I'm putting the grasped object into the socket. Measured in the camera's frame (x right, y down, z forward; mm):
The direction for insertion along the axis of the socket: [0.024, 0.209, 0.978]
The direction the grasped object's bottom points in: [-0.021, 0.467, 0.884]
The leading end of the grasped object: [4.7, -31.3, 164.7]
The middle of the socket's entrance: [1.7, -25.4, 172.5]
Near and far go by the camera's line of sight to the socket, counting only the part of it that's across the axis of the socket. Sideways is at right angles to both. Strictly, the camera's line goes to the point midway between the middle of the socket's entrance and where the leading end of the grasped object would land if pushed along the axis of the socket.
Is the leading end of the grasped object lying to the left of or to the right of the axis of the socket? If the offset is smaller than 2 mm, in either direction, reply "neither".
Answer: Right
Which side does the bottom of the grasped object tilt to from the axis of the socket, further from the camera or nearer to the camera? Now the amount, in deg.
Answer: Nearer, 16°
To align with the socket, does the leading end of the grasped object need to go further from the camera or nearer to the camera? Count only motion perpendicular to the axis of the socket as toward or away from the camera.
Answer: Nearer
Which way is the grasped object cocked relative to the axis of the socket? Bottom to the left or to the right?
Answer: Left
